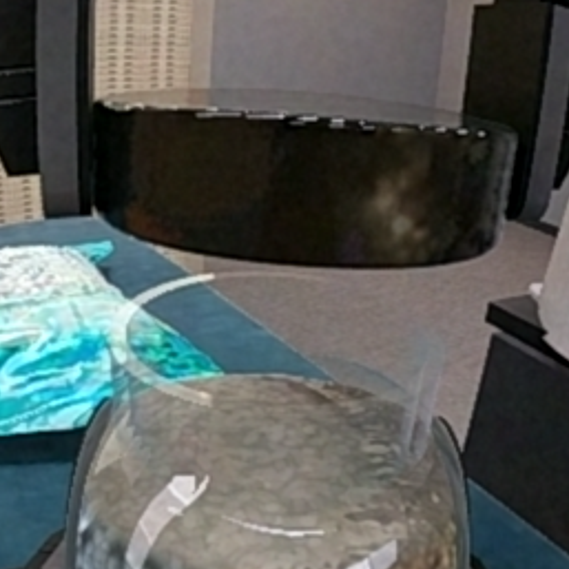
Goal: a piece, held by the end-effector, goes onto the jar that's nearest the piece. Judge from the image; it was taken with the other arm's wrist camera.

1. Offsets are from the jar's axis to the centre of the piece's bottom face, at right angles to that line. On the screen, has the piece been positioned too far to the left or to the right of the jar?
It has been positioned too far to the right.
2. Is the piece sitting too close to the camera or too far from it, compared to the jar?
Too close
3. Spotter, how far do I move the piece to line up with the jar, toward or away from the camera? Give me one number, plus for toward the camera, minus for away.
-2.0 mm
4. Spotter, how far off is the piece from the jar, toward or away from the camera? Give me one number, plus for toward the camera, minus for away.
+2.0 mm
